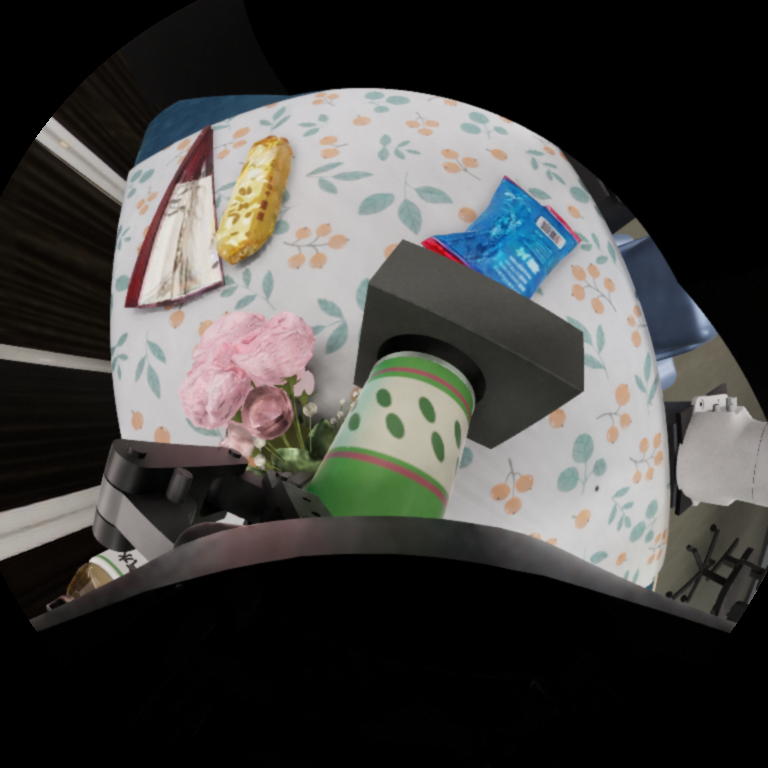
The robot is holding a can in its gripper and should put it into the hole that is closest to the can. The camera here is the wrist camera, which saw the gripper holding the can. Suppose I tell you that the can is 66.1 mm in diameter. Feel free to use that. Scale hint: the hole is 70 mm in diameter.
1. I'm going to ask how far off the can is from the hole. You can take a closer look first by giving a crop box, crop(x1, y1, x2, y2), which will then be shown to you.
crop(340, 270, 610, 540)
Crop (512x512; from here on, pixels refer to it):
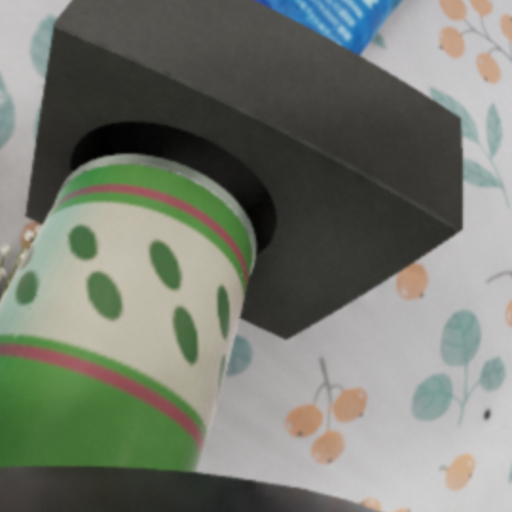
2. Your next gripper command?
Tilt the can's tail end 9° to the far side, pivoting on its leading end. Shift the can 5.7 mm to the near side. Then push it straight in.
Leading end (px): (154, 234)
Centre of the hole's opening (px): (170, 201)
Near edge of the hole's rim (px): (197, 135)
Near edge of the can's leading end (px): (183, 164)
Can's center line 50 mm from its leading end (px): (101, 368)
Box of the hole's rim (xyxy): [71, 121, 276, 263]
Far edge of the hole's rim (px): (149, 249)
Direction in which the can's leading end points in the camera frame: [0.36, -0.70, 0.61]
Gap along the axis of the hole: 10.3 mm
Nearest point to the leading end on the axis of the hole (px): (159, 226)
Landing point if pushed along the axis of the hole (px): (164, 209)
